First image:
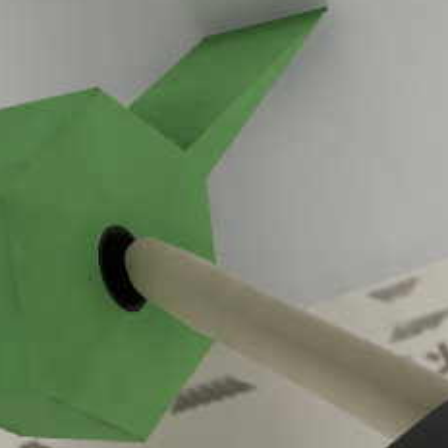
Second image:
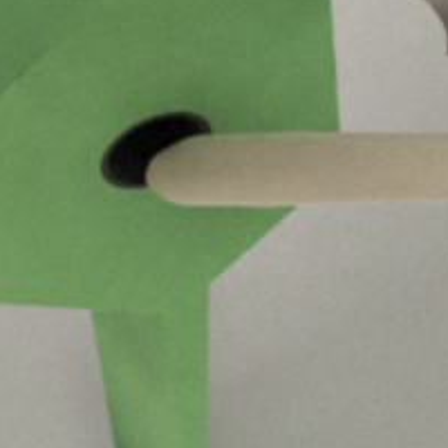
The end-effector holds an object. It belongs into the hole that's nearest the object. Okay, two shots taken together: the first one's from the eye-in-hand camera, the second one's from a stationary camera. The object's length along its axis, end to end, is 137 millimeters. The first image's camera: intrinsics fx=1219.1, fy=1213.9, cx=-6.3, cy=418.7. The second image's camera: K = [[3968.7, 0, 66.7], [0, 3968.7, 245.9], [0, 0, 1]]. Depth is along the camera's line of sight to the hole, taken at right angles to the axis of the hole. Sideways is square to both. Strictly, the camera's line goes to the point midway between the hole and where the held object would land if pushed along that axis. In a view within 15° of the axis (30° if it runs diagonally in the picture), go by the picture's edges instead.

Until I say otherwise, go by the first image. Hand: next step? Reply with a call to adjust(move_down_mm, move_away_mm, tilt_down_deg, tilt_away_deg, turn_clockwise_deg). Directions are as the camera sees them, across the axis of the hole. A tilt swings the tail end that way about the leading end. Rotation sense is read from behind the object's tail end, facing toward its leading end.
adjust(0.5, -0.2, -10, 35, 0)
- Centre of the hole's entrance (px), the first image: [124, 269]
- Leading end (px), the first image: [143, 264]
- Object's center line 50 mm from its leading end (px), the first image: [256, 322]
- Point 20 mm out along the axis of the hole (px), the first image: [224, 260]
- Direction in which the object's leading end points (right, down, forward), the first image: [-0.17, -0.27, 0.95]
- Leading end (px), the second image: [171, 170]
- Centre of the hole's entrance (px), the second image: [156, 150]
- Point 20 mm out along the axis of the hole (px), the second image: [224, 245]
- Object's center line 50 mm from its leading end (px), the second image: [375, 169]
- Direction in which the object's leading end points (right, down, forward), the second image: [-0.44, -0.02, 0.90]
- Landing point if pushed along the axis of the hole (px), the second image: [158, 152]
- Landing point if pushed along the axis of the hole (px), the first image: [125, 266]

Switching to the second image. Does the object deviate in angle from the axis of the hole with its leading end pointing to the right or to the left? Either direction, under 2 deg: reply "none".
Left
